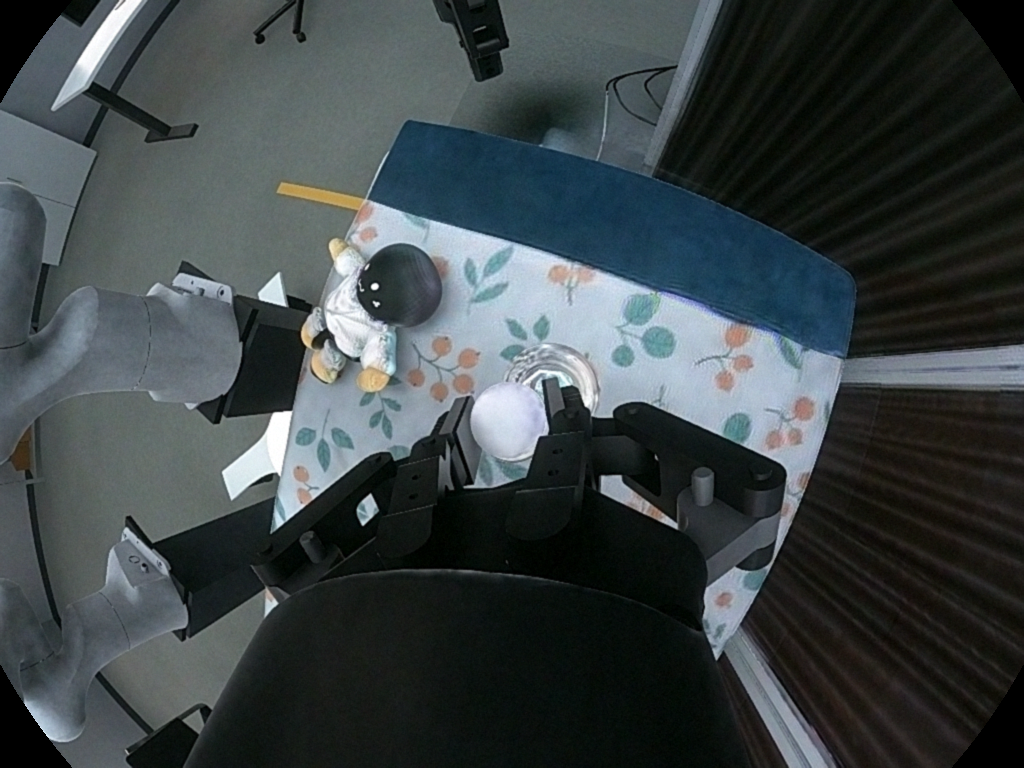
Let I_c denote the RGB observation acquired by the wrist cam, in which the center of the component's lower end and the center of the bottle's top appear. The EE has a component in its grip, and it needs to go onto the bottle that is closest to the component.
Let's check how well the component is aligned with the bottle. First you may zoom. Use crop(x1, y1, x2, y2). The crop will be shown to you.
crop(420, 280, 620, 480)
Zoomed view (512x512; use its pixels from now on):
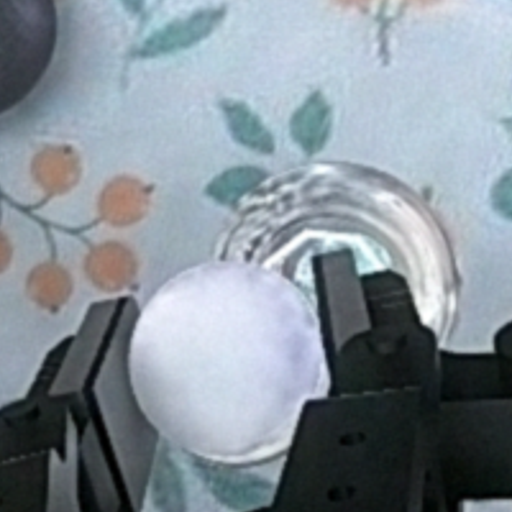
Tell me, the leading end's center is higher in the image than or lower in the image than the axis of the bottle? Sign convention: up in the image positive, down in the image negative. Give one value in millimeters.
-11
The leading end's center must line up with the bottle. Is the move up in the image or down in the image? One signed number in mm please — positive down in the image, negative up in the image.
-11
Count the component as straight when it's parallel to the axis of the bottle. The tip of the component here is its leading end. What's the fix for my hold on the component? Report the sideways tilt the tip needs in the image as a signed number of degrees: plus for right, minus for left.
-3°
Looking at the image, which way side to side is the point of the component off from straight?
Right
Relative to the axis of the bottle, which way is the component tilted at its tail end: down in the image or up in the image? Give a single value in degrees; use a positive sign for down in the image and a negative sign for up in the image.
-15
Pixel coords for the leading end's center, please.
[240, 371]
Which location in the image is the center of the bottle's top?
[324, 298]
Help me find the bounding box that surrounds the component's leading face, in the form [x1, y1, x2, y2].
[145, 277, 337, 468]
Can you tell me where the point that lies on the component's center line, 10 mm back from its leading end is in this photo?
[229, 361]
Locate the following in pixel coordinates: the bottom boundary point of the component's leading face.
[235, 469]
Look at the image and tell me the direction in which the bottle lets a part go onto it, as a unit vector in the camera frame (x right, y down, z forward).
[0.12, -0.01, 0.99]
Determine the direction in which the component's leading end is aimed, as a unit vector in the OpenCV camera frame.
[0.17, 0.26, 0.95]
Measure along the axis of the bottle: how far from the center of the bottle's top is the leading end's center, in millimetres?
Can't tell exactly from nearly end-on: roughly 15 to 34 mm. A side view would help.
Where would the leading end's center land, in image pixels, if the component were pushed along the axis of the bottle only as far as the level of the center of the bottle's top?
[255, 357]
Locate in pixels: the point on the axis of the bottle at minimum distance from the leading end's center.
[319, 303]
